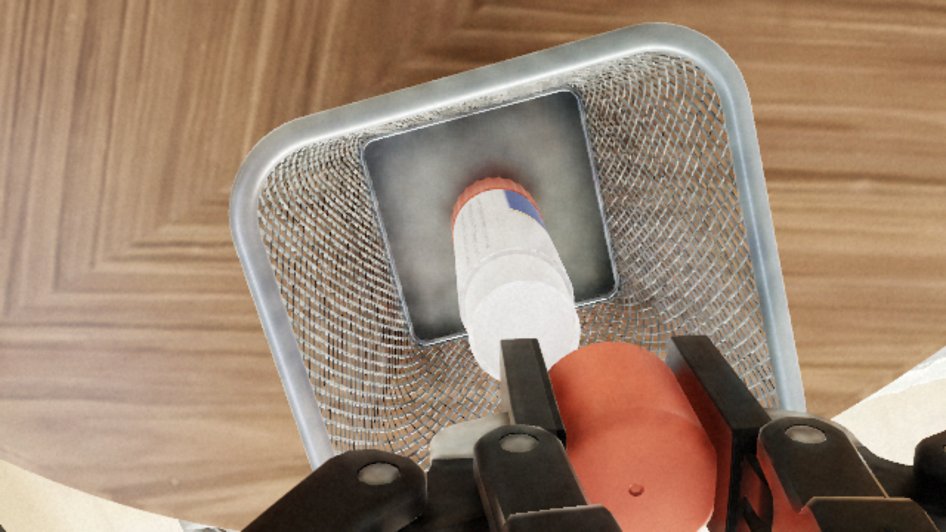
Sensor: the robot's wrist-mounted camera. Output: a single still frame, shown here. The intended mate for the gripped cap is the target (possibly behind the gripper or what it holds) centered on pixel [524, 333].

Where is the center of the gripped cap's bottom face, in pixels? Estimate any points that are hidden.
[606, 411]
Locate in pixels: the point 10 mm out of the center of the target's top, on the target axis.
[529, 351]
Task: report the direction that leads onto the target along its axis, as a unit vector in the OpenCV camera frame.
[-0.04, -0.28, 0.96]
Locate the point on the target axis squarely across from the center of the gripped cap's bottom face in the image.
[540, 395]
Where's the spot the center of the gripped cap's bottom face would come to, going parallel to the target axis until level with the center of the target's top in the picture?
[580, 347]
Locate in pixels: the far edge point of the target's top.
[541, 382]
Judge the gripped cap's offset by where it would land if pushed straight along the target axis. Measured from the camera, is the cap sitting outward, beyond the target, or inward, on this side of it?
Outward
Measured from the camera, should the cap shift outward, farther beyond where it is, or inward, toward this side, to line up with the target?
Inward
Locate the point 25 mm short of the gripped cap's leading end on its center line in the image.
[635, 486]
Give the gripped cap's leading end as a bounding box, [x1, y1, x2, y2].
[531, 341, 682, 477]
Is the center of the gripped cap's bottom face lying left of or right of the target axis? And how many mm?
Right, 10 mm
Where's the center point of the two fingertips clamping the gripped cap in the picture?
[601, 388]
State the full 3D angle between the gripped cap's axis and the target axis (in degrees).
2°
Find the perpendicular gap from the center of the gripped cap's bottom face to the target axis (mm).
12 mm
